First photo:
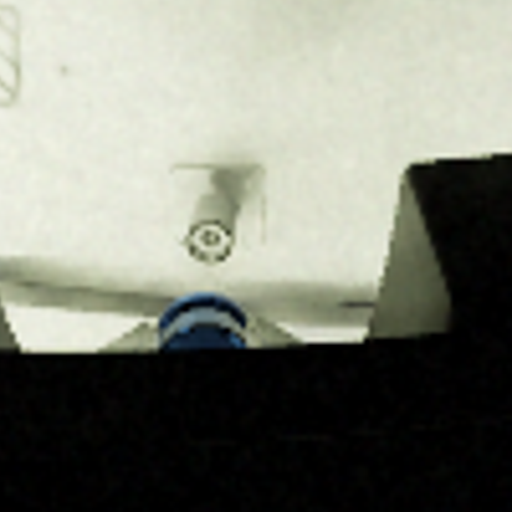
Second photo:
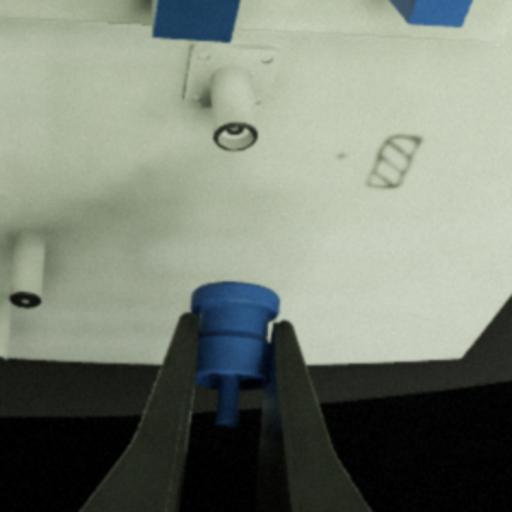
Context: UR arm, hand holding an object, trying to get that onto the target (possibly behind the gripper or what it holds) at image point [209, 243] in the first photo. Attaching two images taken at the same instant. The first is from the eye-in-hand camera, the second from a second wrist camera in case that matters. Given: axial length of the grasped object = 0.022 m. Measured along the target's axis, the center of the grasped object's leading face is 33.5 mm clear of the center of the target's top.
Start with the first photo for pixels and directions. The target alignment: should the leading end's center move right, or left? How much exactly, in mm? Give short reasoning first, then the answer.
Leading end at [204, 335], target at [209, 243]
Gap along the axis ≈ 33.5 mm
Pushed straight on, it lands at [221, 244]
Its miss has a component of 12.3 px right
Scale that way ≈ 5.72 px/mm
Offset = 12.3 / 5.72 = 2.2 mm
So: left, 2.2 mm

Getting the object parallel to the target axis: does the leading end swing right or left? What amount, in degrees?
right, 4 degrees

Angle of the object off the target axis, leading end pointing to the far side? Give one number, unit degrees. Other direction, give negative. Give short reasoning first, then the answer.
Leading end at [204, 335]
10 mm back along its center line: [204, 357]
If it were straight, that would be at [197, 368]
The difference has a component of 11.7 px to the near side
At about 5.89 px/mm, that's 11.7 / 5.89 = 2.0 mm
Its rear end leans asin(2.0 / 10) = 12° that way, so its leading end points to the far side
So: 12
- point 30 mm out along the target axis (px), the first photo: [191, 323]
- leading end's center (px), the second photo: [235, 295]
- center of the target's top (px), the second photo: [235, 138]
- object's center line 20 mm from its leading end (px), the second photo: [227, 412]
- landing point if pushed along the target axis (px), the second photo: [224, 137]

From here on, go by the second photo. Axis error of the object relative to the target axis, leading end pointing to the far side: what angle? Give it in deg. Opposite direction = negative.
-10

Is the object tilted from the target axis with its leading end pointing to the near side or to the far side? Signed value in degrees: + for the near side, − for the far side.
10
